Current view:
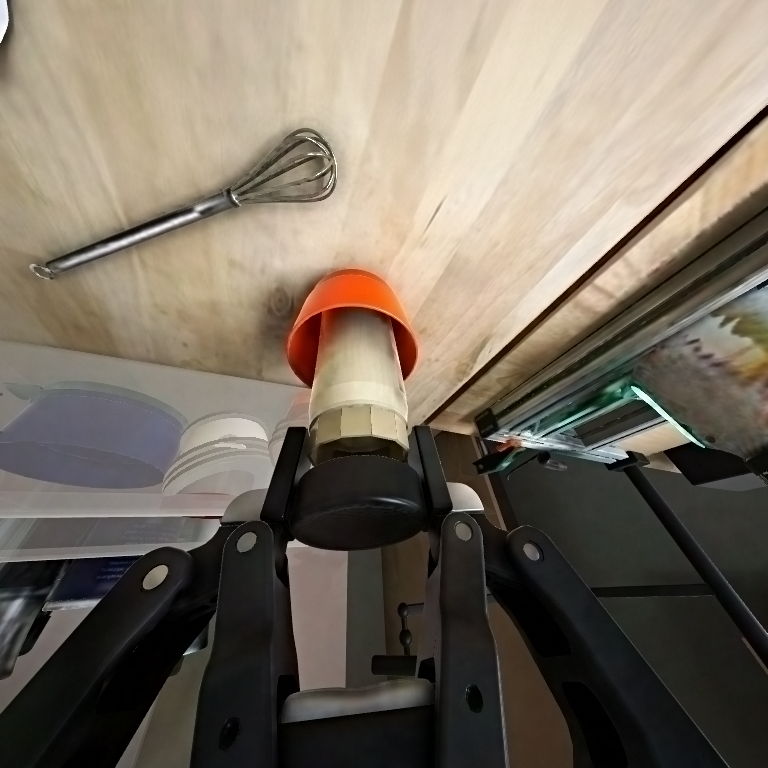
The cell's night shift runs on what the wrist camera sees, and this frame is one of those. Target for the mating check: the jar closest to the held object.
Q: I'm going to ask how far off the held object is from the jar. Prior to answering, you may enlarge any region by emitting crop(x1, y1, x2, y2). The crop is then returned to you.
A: crop(290, 380, 460, 550)
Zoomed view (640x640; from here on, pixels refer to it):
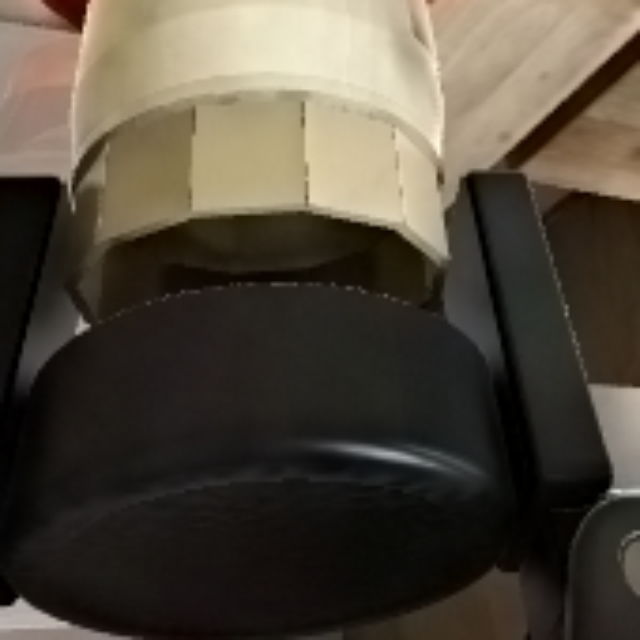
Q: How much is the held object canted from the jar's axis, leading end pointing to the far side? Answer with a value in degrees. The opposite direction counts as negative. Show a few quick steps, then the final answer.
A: If it were straight, the held object would be seen about 75° from end-on
It's seen about 65° from end-on
Its back end leans 75 - 65 = 10° to the near side, so its leading end points to the far side
=> 10
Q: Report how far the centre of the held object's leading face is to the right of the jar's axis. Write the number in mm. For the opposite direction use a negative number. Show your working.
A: Leading end at (265, 406), jar at (262, 294)
Gap along the axis ≈ 11.4 mm
Pushed straight on, it lands at (263, 301)
Its miss has a component of 1.3 px right
Scale that way ≈ 8.81 px/mm
Offset = 1.3 / 8.81 = 0.1 mm
=> 0.1
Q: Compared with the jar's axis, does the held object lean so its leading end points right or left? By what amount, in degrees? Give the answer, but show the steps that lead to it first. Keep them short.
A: Leading end at (265, 406)
10 mm back along its center line: (264, 507)
If it were straight, that would be at (266, 512)
The difference has a component of 1.4 px left
At about 10.17 px/mm, that's 1.4 / 10.17 = 0.1 mm
Its back end leans asin(0.1 / 10) = 1° that way, so its leading end points right
=> right, 1°
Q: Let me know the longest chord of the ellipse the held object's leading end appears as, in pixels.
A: 462 px
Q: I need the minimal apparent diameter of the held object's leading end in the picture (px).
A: 215 px
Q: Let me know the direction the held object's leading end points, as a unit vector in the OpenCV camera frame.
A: [-0.07, -0.66, 0.75]
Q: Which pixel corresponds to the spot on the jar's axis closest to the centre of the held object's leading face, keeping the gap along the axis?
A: (263, 400)
